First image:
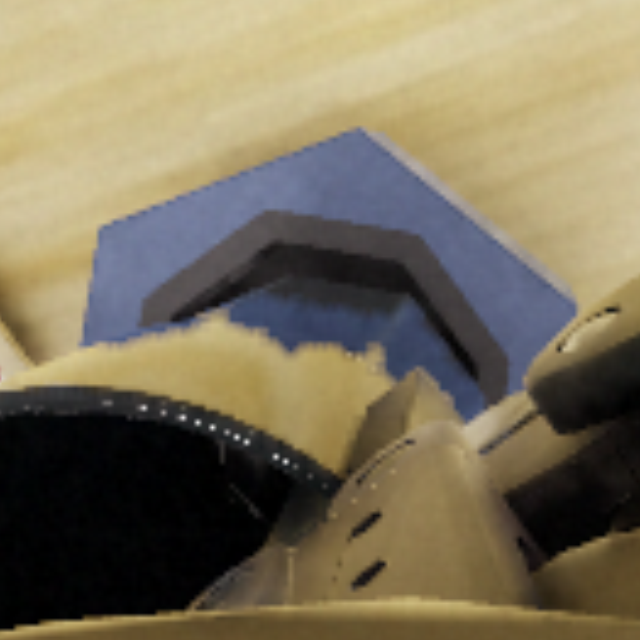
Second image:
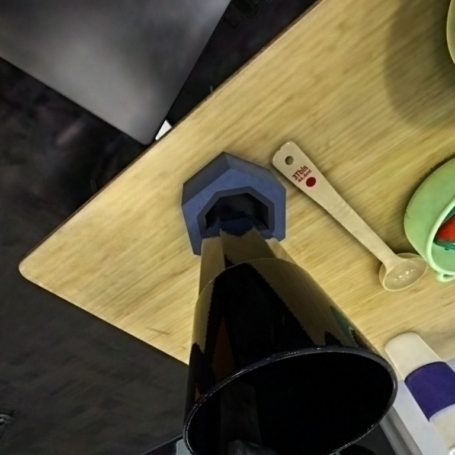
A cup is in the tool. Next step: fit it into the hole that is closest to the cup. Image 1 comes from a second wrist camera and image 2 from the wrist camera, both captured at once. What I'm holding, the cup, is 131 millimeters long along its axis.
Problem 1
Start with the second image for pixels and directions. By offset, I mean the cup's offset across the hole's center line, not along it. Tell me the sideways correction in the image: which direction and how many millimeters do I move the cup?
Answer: Right, 6.1 mm

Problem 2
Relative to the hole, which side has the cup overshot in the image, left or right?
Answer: Left

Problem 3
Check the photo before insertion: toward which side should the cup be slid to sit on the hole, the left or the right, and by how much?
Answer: The right, 6.1 mm

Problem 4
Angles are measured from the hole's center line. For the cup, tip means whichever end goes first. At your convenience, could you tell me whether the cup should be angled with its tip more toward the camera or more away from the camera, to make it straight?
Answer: Toward

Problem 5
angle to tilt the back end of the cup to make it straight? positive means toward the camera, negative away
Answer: -6°

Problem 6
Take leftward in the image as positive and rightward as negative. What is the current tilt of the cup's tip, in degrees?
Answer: 2°

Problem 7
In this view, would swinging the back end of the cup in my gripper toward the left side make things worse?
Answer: No

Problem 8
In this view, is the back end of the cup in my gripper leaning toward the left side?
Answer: No
